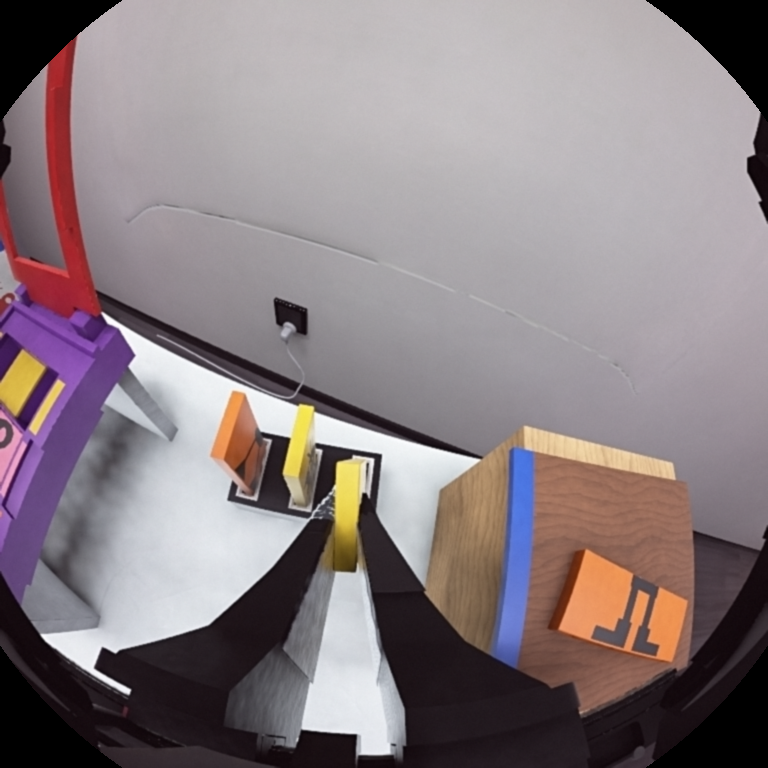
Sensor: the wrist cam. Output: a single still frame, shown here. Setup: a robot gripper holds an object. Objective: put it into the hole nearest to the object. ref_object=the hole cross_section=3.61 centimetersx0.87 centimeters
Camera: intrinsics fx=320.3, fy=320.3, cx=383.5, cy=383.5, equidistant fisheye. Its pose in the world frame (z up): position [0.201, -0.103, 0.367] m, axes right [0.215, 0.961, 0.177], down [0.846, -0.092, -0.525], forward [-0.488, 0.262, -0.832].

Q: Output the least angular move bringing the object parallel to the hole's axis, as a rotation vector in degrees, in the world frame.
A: [-12, -17, 0]
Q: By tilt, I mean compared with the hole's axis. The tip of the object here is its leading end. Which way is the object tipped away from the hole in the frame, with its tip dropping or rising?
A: rising
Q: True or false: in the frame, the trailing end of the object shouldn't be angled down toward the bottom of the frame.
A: True
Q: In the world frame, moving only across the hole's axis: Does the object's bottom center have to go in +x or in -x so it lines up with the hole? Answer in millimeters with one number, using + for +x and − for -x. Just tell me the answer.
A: -3
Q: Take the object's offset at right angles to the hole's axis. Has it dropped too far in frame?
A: Yes
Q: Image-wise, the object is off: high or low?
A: Low
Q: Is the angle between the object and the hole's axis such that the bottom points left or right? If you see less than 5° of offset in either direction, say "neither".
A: right
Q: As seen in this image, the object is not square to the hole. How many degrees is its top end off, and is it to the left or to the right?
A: 8 degrees, to the left
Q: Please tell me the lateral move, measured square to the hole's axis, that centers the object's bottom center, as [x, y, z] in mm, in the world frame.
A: [-3.5, 2.6, 0.0]
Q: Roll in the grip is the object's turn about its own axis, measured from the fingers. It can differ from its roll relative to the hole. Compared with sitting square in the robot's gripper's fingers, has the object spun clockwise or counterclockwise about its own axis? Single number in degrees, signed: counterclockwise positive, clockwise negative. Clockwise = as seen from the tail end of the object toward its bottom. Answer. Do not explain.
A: -2
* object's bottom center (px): (359, 487)
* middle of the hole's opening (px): (359, 487)
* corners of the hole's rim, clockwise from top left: (355, 458), (371, 460), (364, 518), (347, 515)
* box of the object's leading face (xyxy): [351, 458, 366, 516]
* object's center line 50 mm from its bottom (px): (354, 499)
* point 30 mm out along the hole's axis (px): (365, 474)
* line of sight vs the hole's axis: 15°
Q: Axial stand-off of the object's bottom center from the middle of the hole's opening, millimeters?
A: Unclear when looking along the axis: about 10 to 31 mm. A side view would help.
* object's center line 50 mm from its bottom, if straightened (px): (371, 461)
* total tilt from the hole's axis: 21°
